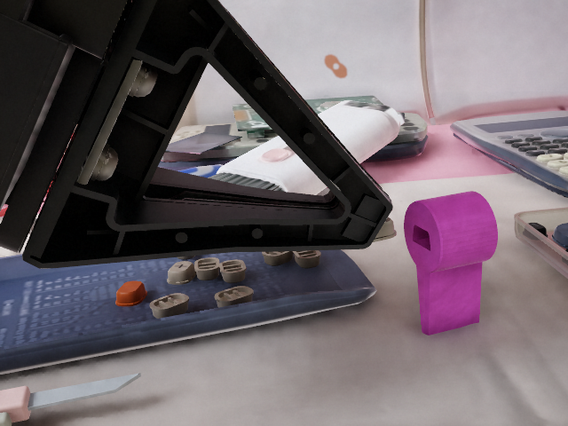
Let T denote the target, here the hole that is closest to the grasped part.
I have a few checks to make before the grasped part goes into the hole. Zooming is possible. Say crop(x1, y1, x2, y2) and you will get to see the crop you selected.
crop(370, 170, 470, 270)
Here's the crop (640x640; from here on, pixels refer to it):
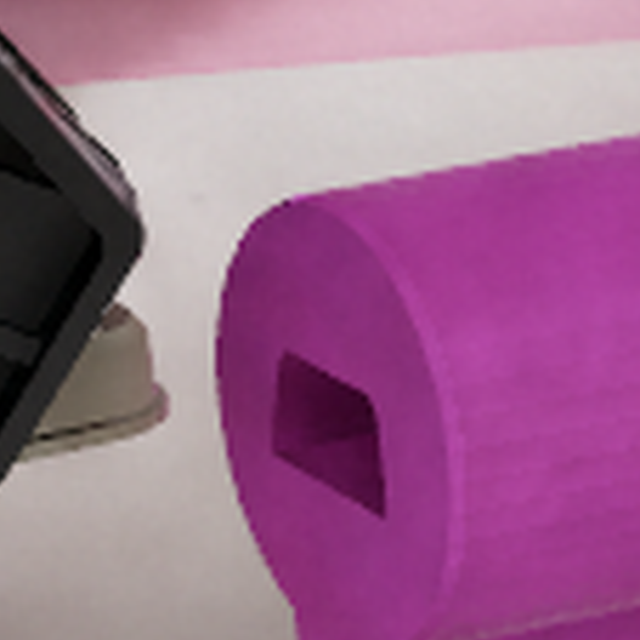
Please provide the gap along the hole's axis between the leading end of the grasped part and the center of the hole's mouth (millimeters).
6.2
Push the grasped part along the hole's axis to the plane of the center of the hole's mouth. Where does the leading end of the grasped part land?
x=280, y=318
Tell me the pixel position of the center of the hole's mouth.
x=327, y=429
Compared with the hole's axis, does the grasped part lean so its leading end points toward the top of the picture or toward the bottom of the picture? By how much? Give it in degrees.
1° up
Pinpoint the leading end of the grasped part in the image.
x=146, y=344
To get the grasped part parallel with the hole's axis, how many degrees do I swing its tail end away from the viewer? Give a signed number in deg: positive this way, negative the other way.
-1
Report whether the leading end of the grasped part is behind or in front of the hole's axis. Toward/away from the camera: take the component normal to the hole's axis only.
behind
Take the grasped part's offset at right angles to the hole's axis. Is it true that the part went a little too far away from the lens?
Yes
